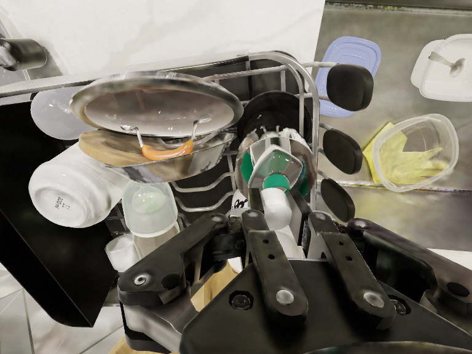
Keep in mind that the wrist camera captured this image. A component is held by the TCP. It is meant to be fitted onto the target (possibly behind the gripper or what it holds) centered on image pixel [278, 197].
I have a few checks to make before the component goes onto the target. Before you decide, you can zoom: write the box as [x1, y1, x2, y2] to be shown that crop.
[230, 160, 330, 260]
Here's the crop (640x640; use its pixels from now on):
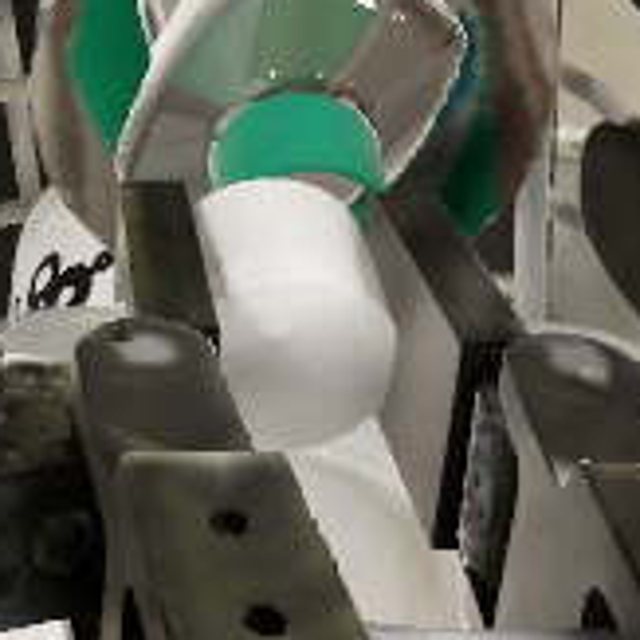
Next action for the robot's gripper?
Tilt the component's tail end 4.7° to the left, pivoting on its leading end. Shift the component 5 mm to the right. Then slide it straight on.
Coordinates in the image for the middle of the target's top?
[307, 239]
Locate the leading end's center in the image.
[262, 266]
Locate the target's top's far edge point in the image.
[316, 310]
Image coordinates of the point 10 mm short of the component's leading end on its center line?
[276, 321]
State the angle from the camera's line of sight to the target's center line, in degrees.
36.1
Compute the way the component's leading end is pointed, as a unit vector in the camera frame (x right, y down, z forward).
[-0.02, -0.49, 0.87]
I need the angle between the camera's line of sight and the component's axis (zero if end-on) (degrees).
36.4
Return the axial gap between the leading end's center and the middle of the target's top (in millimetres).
3
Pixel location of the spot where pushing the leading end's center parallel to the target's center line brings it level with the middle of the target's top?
[260, 248]
